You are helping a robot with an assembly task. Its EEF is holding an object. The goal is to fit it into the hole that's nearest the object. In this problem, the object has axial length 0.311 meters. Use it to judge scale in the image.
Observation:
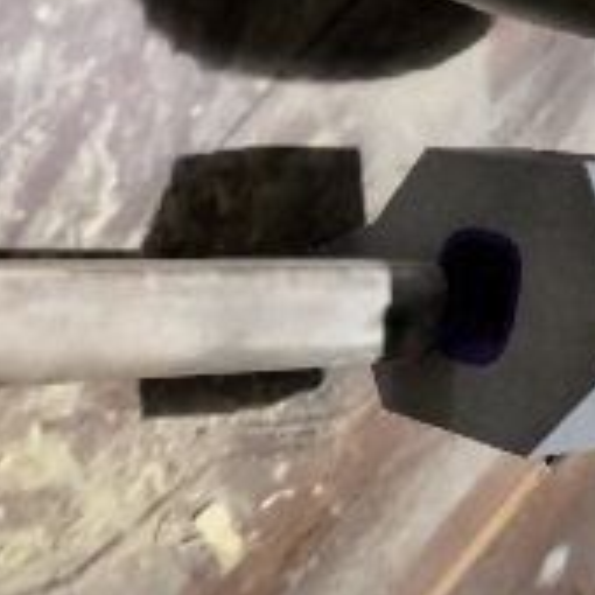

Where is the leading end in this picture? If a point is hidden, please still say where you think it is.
(417, 309)
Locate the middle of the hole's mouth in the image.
(473, 297)
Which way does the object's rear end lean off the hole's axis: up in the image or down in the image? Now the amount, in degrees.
up, 1°
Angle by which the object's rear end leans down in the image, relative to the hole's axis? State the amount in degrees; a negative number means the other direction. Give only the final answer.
-1
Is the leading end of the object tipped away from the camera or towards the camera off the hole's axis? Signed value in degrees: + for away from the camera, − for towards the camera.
1
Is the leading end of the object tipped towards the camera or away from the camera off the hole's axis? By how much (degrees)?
away, 1°
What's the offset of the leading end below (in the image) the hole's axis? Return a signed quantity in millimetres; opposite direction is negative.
2.3
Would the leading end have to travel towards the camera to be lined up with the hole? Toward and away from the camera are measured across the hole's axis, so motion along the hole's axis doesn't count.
yes
